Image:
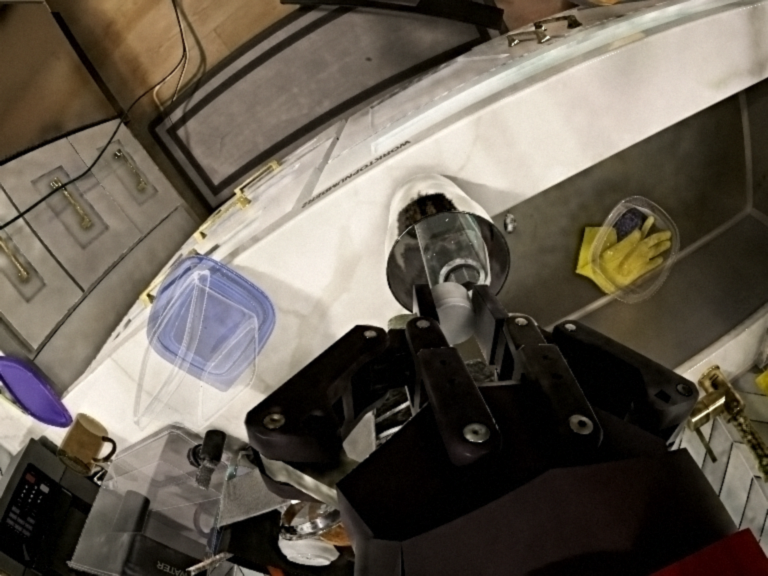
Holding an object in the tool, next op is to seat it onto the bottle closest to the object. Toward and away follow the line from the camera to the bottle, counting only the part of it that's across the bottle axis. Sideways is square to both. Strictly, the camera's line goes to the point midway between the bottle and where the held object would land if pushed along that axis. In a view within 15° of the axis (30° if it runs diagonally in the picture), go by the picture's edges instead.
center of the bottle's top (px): [467, 294]
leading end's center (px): [446, 301]
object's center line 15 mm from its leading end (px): [451, 320]
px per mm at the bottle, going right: 2.0
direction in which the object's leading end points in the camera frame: [-0.01, -0.53, 0.85]
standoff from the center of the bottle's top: 1.6 mm
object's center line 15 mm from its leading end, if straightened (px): [451, 321]
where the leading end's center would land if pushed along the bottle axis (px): [445, 300]
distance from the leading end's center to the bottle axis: 11.1 mm
